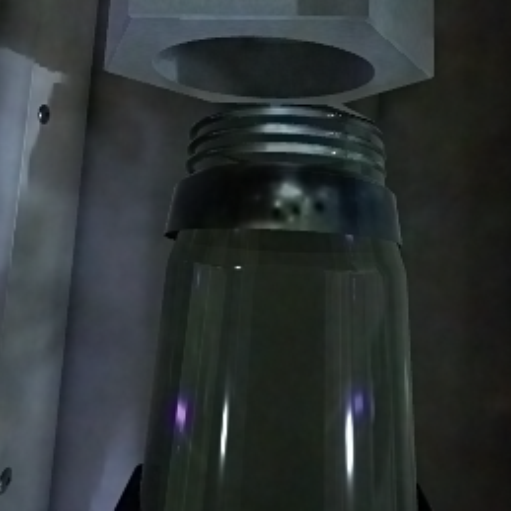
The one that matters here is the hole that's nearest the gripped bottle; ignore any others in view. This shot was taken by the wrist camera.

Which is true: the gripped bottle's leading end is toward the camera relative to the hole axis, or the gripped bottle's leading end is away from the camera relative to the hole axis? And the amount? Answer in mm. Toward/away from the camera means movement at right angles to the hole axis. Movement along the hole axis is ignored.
Can't tell exactly from this view: probably between 0.0 mm and 10.0 mm away. A closer look or another angle would help.

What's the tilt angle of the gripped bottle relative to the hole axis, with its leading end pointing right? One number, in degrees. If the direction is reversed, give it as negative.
0

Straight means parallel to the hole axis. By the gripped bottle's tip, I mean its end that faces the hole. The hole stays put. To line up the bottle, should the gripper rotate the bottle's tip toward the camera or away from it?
Rotate the tip 11° toward the camera.

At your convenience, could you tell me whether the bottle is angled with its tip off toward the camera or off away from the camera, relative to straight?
Away

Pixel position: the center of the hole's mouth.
(263, 74)

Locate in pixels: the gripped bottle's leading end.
(286, 140)

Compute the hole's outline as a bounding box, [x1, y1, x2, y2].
[153, 36, 374, 98]

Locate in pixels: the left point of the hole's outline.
(155, 70)

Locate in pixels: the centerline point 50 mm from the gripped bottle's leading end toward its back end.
(279, 306)

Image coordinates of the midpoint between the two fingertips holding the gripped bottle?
(275, 500)

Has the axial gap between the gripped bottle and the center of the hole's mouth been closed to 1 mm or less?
No

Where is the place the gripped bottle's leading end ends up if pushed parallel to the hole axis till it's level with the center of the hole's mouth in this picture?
(288, 80)

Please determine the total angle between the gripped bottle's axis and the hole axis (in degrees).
11°
